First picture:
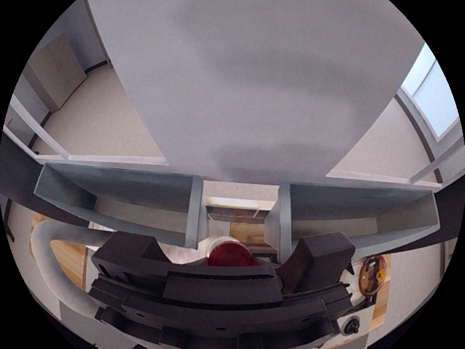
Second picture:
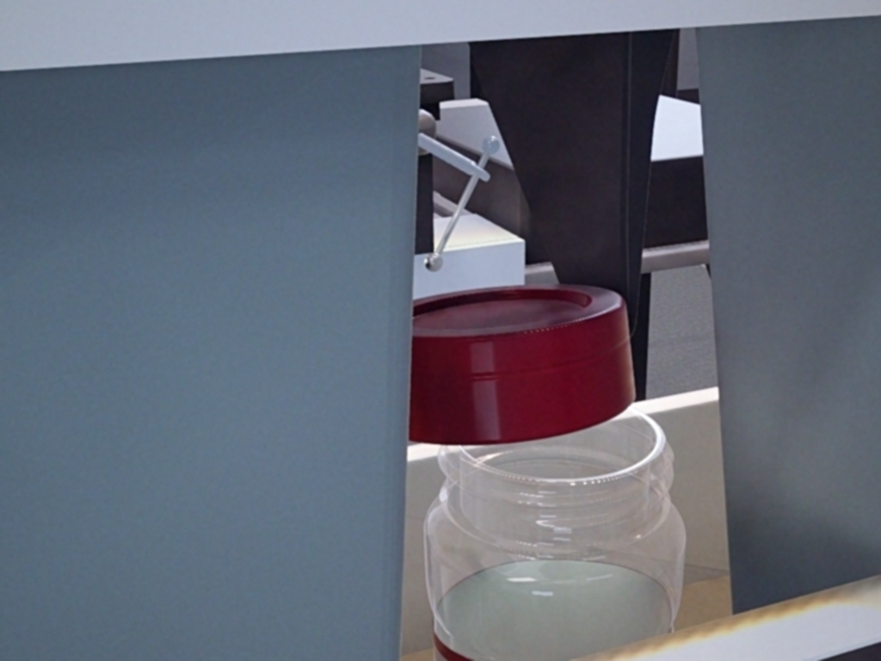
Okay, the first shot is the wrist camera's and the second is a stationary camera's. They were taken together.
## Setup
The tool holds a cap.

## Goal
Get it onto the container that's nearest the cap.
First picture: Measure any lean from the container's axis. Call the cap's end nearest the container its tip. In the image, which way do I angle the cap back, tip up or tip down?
Tip down
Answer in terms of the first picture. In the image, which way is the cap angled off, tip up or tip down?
Tip up
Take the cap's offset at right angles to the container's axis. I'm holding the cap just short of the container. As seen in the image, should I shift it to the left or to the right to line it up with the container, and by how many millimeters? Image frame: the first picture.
To the left, 6.7 mm
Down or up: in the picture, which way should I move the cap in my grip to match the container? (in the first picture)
up
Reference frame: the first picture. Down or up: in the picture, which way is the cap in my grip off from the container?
down
